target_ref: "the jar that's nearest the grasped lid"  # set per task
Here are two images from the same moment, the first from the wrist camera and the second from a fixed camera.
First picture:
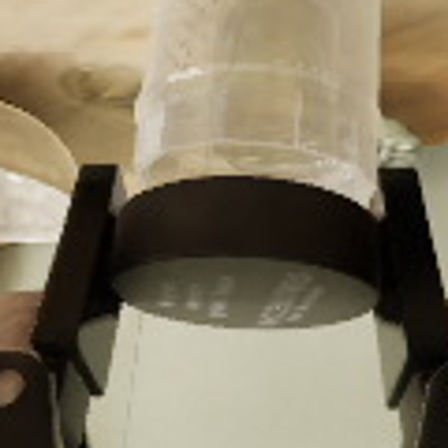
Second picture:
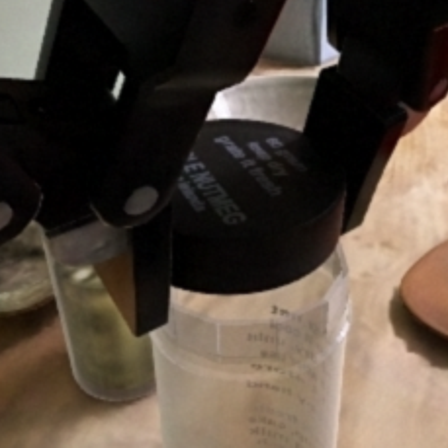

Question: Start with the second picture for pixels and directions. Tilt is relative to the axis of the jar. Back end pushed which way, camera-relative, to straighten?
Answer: Away from the camera.

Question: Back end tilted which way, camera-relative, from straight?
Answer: Toward the camera.

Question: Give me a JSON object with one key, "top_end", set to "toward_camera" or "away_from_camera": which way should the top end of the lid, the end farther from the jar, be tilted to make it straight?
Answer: {"top_end": "away_from_camera"}

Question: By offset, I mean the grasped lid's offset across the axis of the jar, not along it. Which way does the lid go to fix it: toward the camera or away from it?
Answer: Toward the camera, 7 mm.

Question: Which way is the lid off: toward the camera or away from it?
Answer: Away from the camera, 7 mm.

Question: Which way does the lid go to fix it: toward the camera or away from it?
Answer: Toward the camera, 7 mm.

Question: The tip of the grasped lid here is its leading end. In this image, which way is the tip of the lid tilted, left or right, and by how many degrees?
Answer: Left, 2 degrees

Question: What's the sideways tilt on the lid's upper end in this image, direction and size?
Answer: Right, 2°

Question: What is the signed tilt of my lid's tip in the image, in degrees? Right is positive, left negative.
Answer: -2°

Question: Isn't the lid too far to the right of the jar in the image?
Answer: No

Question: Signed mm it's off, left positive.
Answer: 4 mm

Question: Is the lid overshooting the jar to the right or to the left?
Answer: left
